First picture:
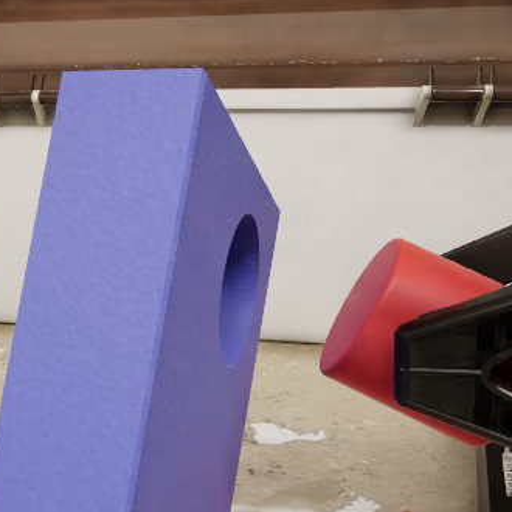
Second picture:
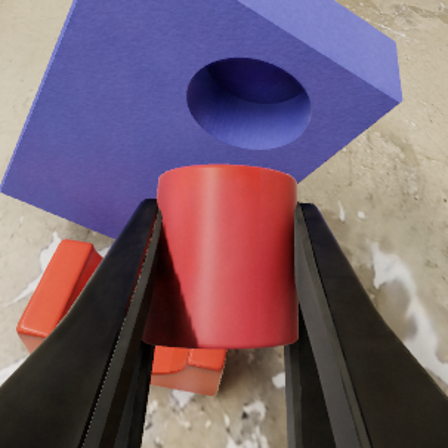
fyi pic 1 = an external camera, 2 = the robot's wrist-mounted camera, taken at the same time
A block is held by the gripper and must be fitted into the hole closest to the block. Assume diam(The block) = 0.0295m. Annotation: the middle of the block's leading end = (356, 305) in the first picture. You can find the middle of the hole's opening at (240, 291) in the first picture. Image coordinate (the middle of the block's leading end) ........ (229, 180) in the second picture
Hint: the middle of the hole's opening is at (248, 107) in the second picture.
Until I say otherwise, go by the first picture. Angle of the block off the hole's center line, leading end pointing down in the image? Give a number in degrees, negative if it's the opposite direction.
-20.0
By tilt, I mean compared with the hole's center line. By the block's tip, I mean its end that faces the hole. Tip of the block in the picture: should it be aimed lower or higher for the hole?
lower
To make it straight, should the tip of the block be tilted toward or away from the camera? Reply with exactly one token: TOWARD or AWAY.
AWAY
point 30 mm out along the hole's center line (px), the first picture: (399, 308)
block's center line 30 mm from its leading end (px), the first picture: (507, 377)
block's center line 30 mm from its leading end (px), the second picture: (221, 337)
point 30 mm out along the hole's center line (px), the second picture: (224, 210)
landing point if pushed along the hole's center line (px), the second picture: (246, 108)
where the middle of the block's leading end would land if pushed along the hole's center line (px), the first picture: (240, 293)
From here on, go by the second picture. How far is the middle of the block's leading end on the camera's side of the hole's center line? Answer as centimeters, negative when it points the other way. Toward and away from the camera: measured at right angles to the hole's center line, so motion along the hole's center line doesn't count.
-0.03
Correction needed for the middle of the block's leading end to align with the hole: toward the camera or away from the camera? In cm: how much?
toward, 0.03 cm
